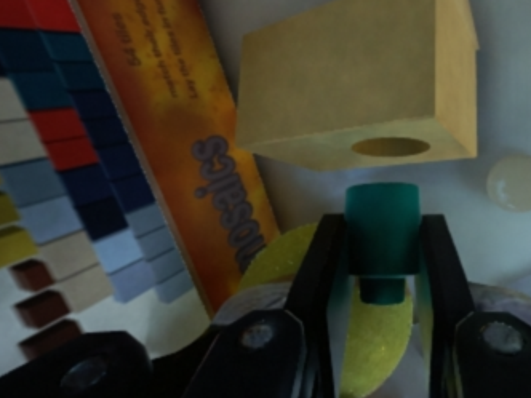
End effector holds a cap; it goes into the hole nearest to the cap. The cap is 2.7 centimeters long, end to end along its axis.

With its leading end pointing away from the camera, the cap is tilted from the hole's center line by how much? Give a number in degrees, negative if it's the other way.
0

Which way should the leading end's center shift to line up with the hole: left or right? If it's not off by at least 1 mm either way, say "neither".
Right

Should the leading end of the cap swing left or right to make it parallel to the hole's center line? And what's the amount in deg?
Right, 1°
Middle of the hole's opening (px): (390, 148)
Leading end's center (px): (381, 187)
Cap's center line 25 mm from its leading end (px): (382, 292)
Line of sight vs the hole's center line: 75°
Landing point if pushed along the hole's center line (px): (382, 146)
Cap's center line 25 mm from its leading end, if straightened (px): (379, 292)
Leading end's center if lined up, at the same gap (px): (389, 188)
